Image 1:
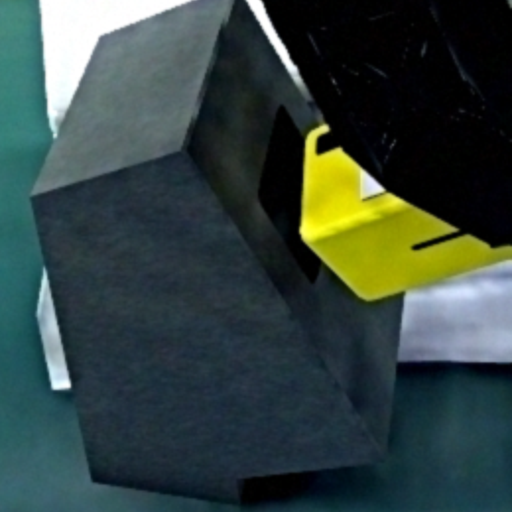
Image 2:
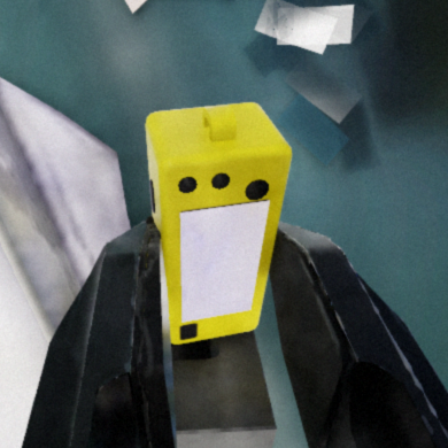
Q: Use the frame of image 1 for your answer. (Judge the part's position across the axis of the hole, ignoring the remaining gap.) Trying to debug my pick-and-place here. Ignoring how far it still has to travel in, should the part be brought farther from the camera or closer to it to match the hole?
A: Farther
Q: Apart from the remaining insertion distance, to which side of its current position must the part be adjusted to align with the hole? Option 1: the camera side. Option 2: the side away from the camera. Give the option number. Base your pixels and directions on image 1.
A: 2
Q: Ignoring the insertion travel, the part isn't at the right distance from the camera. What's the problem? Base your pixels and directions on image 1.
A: It's too close to the camera.
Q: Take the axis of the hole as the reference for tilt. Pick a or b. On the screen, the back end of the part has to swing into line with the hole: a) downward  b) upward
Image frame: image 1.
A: a
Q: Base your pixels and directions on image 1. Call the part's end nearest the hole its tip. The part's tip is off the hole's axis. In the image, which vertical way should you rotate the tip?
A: Up
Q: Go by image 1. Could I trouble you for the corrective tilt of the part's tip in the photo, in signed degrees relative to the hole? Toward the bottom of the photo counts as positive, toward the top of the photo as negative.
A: -5°
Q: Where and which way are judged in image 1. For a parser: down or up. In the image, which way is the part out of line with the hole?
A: down
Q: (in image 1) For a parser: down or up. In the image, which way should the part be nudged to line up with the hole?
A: up
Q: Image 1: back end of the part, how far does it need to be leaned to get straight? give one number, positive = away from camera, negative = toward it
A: +4°
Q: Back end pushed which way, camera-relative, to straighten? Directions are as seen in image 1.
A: Away from the camera.
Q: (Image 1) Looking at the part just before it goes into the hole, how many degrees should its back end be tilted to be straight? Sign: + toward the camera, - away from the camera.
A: -4°
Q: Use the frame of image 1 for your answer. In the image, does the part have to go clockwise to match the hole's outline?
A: Yes.
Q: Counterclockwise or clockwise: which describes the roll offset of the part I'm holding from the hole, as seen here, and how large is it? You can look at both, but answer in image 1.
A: Counterclockwise, 9°.
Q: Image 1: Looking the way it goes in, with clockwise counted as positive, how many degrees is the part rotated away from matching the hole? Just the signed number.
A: -9
